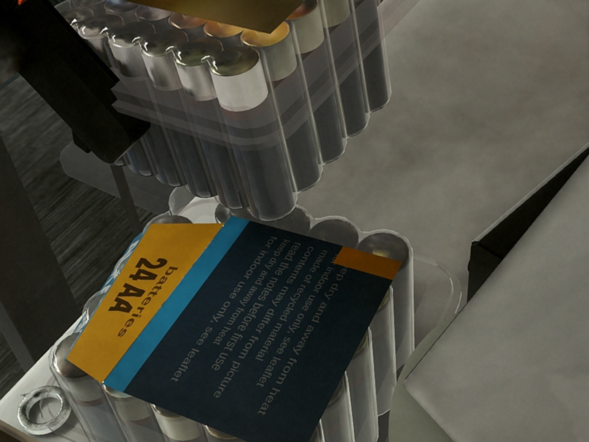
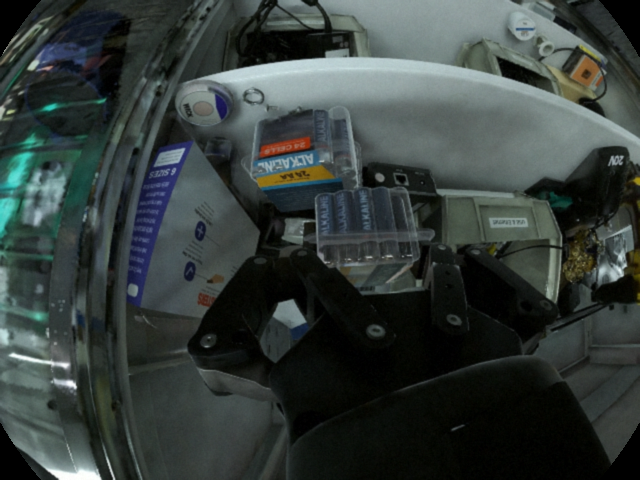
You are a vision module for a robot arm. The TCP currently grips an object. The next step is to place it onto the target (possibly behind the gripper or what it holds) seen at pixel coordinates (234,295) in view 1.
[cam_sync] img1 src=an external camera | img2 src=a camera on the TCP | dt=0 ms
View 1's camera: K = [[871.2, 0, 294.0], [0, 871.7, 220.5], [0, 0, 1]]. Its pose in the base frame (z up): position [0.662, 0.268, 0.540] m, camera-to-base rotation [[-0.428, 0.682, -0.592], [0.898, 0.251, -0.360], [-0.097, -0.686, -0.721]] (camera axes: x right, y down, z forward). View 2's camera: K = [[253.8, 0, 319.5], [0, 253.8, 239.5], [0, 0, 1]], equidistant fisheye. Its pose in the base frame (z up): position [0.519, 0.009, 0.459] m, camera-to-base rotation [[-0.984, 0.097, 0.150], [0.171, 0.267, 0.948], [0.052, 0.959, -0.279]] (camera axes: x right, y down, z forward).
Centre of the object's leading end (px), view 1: [239, 124]
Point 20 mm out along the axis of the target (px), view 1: [221, 242]
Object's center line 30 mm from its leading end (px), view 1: [210, 24]
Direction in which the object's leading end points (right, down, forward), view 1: [0.18, 0.71, 0.68]
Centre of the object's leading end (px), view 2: [357, 212]
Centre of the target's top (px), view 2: [310, 191]
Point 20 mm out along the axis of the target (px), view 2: [311, 215]
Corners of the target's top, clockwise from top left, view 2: [248, 175], [355, 159], [359, 204], [280, 213]
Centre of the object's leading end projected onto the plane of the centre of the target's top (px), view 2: [353, 178]
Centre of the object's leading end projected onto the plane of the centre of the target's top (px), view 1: [252, 197]

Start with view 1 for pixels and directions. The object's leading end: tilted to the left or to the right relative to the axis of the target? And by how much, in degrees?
Right, 4°

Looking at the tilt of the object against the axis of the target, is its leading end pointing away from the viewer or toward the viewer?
Toward

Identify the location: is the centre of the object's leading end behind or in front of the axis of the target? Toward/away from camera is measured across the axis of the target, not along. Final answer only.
Behind

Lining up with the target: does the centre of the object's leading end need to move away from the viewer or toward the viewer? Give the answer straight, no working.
Toward

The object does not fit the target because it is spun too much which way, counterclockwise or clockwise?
clockwise

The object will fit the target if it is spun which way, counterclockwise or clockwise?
counterclockwise
